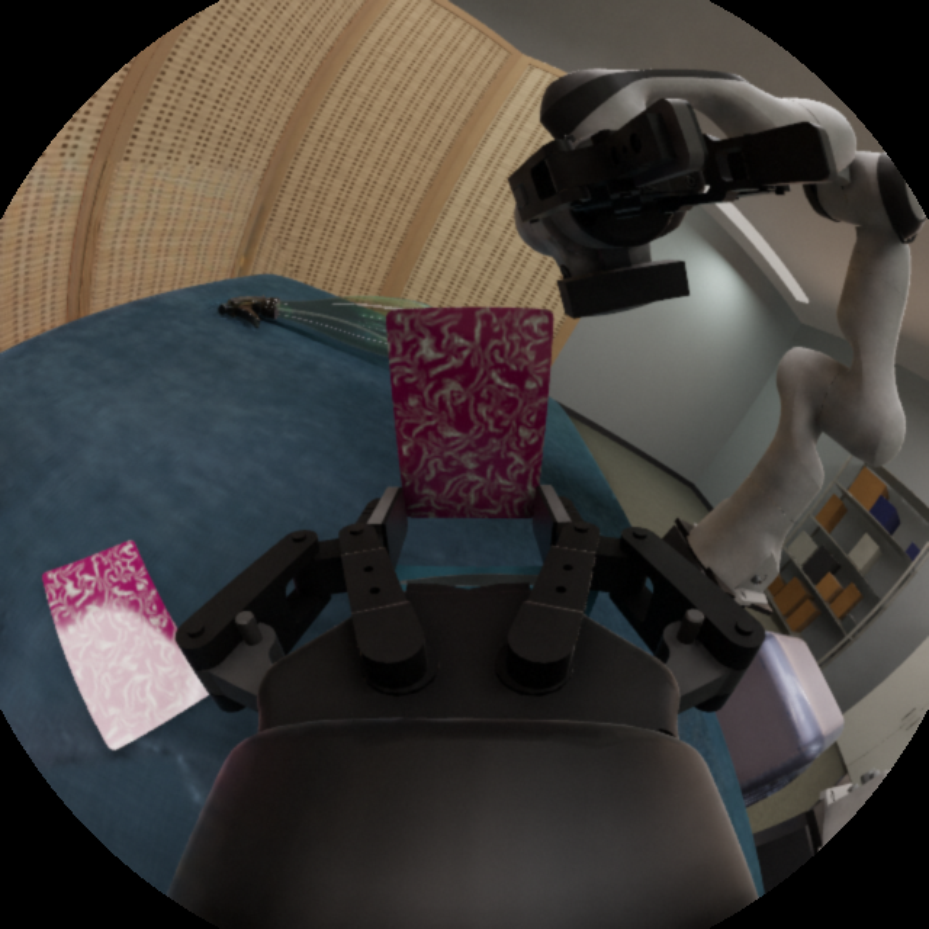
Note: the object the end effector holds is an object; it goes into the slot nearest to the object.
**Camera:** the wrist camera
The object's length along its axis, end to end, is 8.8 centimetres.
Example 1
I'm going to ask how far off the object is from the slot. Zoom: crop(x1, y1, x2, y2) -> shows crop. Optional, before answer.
crop(310, 260, 680, 630)
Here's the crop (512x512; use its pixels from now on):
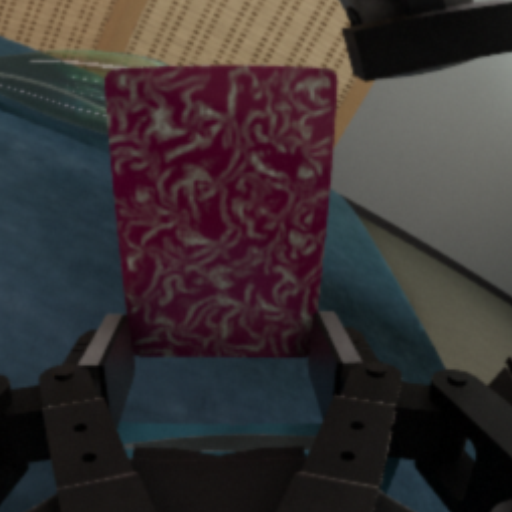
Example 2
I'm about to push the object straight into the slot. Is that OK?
Not yet. Move the object 7 mm to the right and 30 mm nearer to the camera. Then slide it straight in.
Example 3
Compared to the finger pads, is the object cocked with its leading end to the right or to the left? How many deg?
left, 1°
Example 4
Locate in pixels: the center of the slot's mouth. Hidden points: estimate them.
x=244, y=442
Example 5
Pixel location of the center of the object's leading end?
x=221, y=357
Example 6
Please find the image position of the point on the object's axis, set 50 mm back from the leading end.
x=222, y=208
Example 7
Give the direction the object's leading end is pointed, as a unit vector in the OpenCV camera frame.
[0.01, 0.86, 0.50]
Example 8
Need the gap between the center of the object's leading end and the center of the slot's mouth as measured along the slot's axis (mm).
6 mm
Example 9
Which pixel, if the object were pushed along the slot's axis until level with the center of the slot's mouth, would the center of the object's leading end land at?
x=221, y=372
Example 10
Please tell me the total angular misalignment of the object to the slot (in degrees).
0°
